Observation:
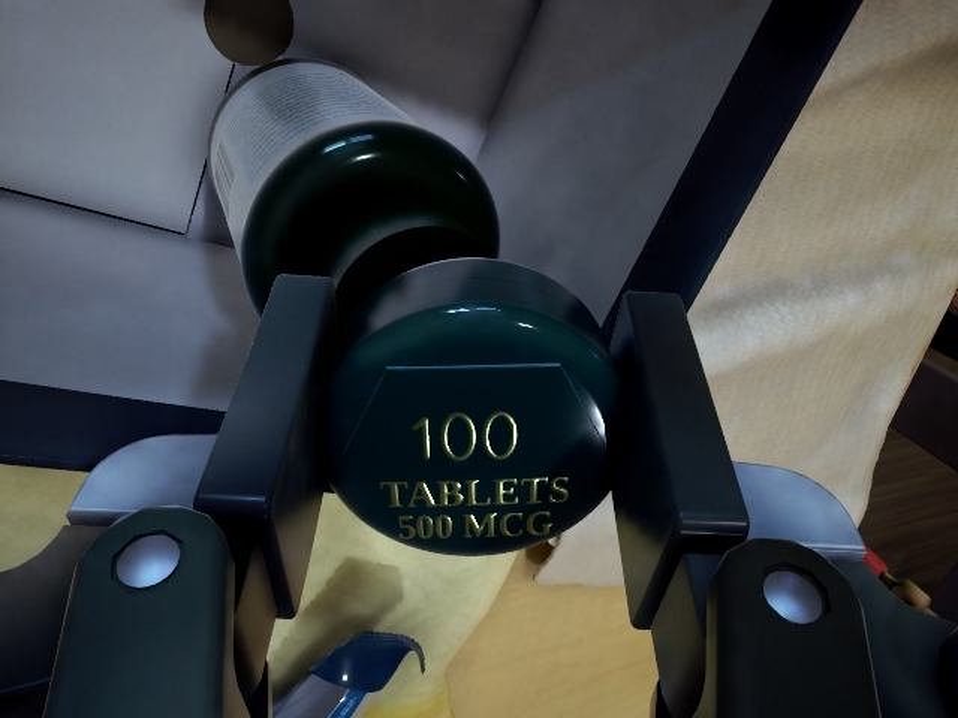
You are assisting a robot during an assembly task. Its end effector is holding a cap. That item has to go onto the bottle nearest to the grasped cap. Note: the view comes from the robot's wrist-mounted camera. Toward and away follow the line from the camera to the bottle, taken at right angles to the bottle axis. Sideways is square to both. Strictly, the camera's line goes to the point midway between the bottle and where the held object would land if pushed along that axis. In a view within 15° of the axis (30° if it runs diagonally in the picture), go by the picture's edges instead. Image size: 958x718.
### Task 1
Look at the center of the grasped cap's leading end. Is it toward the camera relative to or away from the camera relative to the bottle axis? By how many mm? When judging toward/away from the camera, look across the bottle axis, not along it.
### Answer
0.6 mm away
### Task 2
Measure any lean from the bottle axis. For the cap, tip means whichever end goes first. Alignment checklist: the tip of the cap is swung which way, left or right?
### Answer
right
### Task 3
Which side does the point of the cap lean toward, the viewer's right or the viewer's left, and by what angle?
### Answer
The viewer's right, 18.2°
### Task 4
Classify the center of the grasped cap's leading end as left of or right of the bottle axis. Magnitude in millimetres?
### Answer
0.2 mm right
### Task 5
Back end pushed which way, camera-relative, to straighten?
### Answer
Away from the camera.
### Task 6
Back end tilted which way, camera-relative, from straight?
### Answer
Toward the camera.
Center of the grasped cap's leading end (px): [472, 382]
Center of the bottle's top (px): [421, 315]
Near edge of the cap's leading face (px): [401, 271]
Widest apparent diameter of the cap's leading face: 278 px
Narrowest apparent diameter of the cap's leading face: 230 px
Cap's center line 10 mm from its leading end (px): [473, 425]
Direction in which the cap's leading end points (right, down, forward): [-0.03, -0.53, 0.85]
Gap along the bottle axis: 21.1 mm
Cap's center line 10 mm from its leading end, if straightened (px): [500, 422]
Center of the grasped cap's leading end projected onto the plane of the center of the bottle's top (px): [423, 316]
